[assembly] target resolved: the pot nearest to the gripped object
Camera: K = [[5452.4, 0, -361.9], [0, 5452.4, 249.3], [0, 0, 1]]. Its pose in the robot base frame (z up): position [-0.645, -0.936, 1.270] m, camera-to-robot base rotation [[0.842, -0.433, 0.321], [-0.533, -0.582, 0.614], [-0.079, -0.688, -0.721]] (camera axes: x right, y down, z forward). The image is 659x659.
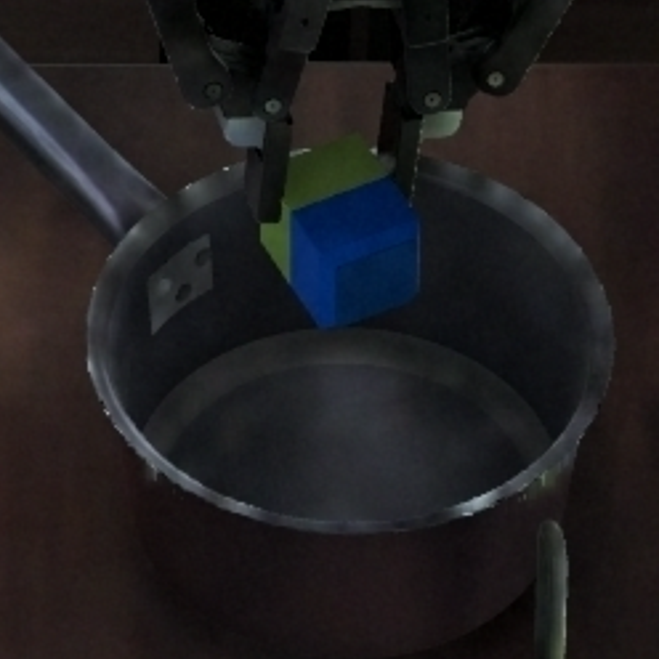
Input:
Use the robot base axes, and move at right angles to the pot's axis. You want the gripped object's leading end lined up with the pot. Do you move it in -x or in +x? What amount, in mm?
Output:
2.8 mm -x
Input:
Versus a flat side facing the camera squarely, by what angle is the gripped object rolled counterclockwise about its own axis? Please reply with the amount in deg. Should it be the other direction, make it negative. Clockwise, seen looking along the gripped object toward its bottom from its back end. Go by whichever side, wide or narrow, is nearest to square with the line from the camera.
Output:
28
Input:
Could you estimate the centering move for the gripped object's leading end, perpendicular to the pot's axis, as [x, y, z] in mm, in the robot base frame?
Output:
[-2.8, -7.8, 0.0]
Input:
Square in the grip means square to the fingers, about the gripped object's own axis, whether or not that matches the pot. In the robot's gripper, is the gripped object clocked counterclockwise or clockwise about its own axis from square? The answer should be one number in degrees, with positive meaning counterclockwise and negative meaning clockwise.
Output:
16
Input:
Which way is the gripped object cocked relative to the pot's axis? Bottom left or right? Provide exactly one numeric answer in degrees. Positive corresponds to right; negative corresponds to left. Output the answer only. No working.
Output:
0
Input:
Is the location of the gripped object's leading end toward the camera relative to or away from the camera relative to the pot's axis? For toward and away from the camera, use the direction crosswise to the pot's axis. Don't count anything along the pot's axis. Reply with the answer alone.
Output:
Away
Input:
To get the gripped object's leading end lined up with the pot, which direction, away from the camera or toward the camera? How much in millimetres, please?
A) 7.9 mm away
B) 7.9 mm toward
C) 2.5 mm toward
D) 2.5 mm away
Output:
B
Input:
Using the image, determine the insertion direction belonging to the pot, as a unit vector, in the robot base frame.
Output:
[0.00, 0.00, -1.00]
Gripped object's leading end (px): (340, 269)
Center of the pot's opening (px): (348, 333)
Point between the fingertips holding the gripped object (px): (324, 212)
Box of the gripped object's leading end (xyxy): [260, 205, 421, 333]
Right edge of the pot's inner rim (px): (600, 339)
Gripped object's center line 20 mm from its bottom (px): (340, 223)
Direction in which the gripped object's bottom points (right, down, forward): [0.09, 0.67, 0.73]
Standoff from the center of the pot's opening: 19.3 mm
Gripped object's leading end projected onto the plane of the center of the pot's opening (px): (339, 314)
